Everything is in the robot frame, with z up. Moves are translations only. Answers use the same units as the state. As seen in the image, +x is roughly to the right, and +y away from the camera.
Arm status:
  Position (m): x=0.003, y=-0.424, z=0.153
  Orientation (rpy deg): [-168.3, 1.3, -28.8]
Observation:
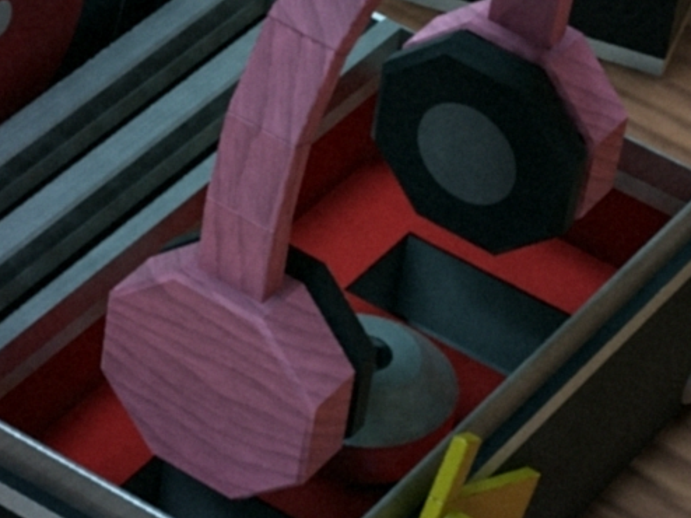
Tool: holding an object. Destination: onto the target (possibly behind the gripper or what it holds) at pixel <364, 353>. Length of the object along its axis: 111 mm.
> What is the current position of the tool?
x=0.003, y=-0.424, z=0.153
